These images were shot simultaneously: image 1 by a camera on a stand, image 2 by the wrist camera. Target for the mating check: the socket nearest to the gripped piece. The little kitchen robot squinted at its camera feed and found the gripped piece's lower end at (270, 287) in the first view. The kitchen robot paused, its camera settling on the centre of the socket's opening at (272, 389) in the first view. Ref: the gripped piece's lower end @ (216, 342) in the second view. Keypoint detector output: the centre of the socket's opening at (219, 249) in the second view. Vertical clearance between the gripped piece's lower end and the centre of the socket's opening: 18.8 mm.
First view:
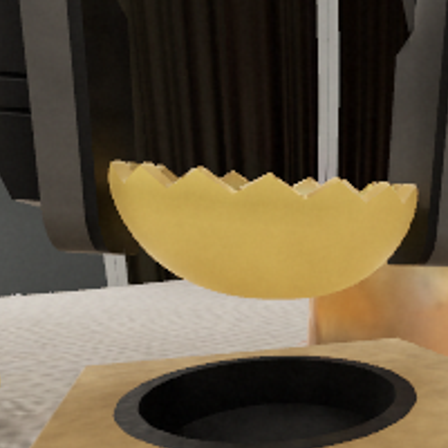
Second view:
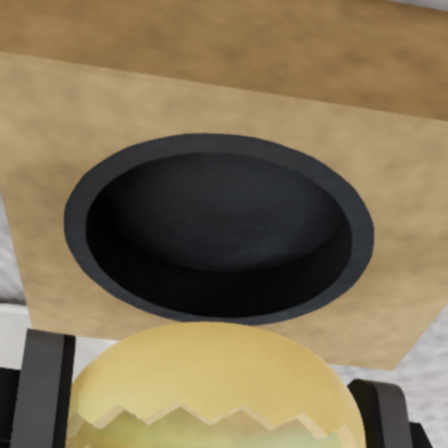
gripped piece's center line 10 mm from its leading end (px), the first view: (270, 229)
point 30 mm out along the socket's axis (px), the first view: (264, 220)
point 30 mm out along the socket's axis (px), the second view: (208, 407)
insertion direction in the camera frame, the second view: [0.04, -0.90, 0.43]
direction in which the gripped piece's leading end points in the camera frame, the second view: [0.04, -0.96, 0.28]
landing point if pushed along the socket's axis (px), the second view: (222, 247)
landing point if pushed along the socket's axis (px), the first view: (274, 388)
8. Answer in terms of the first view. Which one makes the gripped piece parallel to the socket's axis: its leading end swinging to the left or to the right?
right
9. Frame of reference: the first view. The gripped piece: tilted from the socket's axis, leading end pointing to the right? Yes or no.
no
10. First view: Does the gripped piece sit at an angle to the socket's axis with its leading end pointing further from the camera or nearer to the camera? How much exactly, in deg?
8.9 deg further
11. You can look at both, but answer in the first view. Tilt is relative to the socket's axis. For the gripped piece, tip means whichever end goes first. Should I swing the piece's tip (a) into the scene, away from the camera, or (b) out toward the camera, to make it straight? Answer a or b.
b
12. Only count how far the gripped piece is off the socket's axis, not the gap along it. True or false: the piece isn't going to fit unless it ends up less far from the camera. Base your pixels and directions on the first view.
True
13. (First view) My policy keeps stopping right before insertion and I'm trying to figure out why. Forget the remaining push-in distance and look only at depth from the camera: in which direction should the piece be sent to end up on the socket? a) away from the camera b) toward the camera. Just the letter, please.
b
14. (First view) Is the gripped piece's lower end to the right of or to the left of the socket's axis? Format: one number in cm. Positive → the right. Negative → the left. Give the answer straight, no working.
0.05
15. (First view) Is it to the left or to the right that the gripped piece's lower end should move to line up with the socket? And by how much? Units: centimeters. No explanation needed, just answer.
0.05 cm left
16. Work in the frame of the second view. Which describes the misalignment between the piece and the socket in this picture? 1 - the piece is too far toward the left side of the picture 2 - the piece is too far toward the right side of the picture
2
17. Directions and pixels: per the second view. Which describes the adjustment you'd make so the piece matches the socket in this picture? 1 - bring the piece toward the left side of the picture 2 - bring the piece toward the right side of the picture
1
